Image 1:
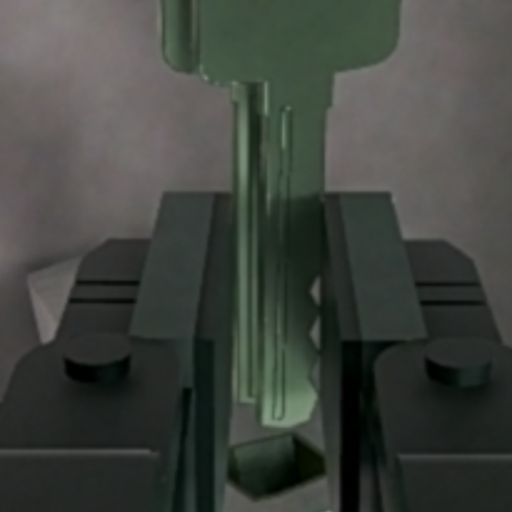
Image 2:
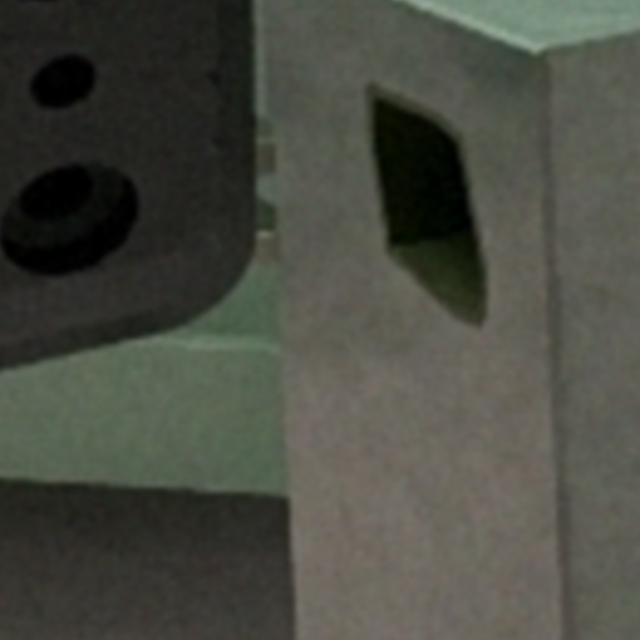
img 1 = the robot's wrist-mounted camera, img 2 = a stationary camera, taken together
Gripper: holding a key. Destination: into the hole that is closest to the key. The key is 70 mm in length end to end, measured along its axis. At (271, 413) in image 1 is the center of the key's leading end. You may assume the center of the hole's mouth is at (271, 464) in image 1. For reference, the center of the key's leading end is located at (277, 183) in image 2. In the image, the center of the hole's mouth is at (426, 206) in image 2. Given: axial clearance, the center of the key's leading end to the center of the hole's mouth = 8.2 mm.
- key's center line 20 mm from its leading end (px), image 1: (274, 247)
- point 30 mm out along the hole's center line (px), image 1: (229, 222)
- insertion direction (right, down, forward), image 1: [0.15, 0.92, 0.37]
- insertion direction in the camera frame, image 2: [0.90, -0.13, 0.42]
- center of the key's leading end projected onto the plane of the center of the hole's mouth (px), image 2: (422, 154)
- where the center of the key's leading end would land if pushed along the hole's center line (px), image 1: (282, 477)
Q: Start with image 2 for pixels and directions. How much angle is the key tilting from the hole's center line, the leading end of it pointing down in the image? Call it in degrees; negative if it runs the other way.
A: 6
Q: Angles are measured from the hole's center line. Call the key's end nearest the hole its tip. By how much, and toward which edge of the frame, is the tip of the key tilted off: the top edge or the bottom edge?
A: 6° toward the bottom edge
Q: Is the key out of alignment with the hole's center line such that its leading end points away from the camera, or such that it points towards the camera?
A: towards
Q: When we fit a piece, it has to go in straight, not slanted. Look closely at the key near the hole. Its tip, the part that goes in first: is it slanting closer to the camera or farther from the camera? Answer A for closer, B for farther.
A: A
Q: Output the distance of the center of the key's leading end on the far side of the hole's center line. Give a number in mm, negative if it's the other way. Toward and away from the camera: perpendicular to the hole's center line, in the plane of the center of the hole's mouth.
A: -0.7
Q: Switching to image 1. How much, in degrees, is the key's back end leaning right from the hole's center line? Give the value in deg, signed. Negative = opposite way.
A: 9
